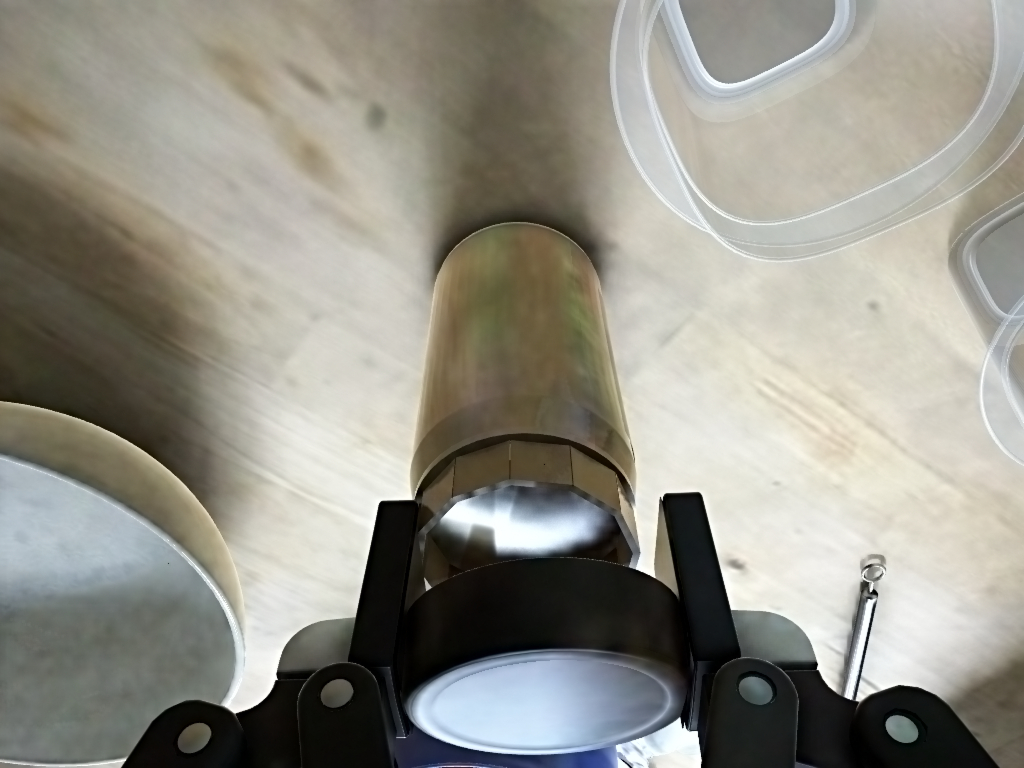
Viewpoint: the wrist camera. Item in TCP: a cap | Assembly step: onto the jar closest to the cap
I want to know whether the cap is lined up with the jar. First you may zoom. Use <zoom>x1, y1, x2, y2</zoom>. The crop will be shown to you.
<zoom>310, 358, 720, 768</zoom>
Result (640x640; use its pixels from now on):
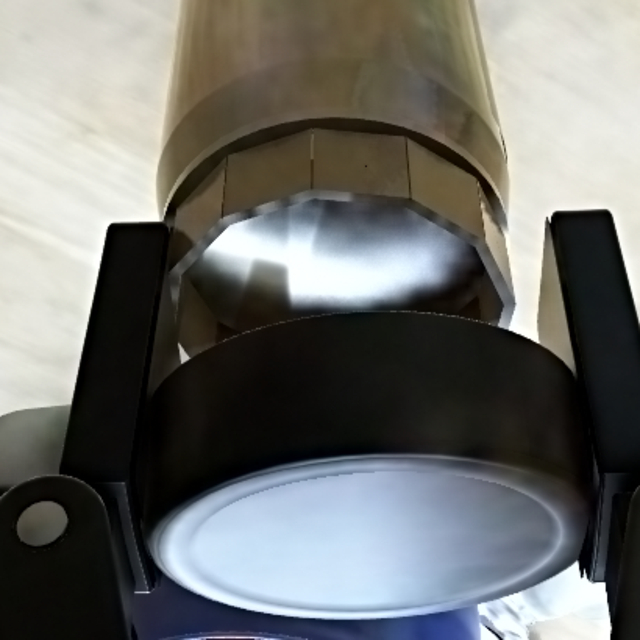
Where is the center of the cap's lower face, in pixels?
(364, 414)
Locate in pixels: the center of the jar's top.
(335, 322)
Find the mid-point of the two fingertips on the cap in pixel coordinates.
(359, 259)
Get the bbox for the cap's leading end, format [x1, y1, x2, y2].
[148, 299, 580, 504]
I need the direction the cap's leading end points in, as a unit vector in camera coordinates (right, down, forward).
[-0.03, -0.73, 0.68]
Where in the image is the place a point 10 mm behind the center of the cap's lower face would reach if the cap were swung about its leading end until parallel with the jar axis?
(367, 492)
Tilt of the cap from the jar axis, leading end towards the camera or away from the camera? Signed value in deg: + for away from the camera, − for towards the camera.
-12
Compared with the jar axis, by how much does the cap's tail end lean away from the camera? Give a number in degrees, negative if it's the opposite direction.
12
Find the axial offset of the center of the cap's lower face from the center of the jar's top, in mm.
13.6
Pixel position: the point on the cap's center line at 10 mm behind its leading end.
(369, 502)
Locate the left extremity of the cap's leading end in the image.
(147, 424)
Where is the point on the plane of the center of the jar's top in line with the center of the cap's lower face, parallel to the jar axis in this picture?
(361, 322)
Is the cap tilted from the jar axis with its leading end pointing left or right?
Left
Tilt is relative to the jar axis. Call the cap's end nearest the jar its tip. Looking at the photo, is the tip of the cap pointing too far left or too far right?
It's pointing too far left.
